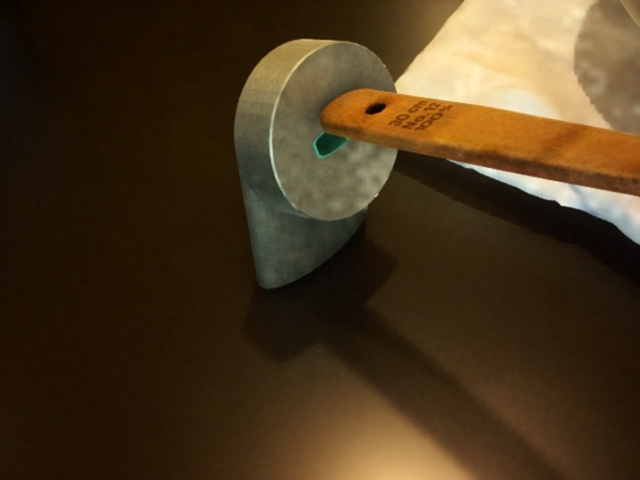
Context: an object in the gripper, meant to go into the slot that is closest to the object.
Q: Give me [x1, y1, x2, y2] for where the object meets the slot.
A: [180, 0, 500, 320]
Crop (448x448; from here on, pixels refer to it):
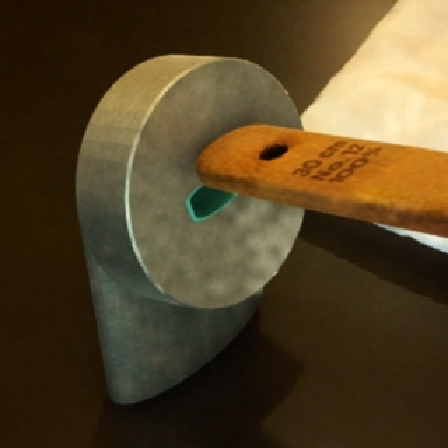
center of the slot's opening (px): [224, 186]
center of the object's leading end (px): [218, 153]
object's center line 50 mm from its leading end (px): [378, 180]
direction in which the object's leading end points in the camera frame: [-0.66, -0.21, 0.72]
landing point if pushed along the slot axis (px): [212, 152]

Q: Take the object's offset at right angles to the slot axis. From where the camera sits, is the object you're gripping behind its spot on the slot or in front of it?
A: In front

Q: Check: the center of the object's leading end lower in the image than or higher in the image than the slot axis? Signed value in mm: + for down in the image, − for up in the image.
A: -7.7

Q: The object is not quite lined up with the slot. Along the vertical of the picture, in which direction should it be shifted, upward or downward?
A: Downward

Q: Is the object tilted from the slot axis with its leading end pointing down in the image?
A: no

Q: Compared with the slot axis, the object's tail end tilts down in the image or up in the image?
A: down
